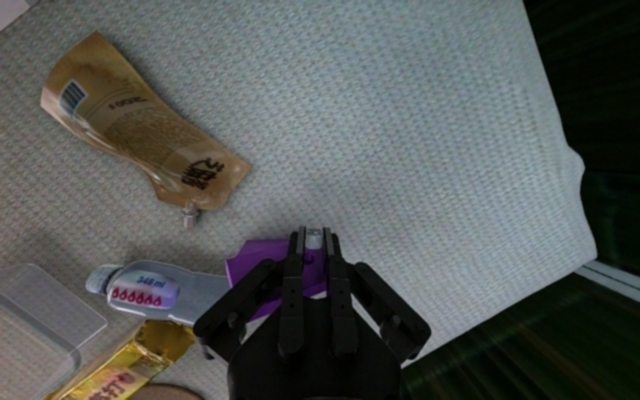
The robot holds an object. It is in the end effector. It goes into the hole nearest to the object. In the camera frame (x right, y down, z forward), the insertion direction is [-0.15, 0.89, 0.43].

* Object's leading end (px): (313, 247)
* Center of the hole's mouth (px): (306, 258)
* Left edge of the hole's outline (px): (297, 257)
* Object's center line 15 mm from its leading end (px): (314, 231)
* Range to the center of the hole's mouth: 20.6 cm
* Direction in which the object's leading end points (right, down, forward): [-0.06, 1.00, 0.08]
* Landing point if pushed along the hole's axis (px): (311, 260)
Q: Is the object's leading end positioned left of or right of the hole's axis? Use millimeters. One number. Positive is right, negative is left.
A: 5
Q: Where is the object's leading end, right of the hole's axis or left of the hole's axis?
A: Right
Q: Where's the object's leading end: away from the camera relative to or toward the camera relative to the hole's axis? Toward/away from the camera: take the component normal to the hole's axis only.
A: Toward
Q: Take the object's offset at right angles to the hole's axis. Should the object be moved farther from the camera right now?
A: Yes
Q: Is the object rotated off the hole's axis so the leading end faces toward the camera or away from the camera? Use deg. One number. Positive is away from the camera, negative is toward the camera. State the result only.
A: -21
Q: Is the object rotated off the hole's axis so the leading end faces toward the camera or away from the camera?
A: Toward
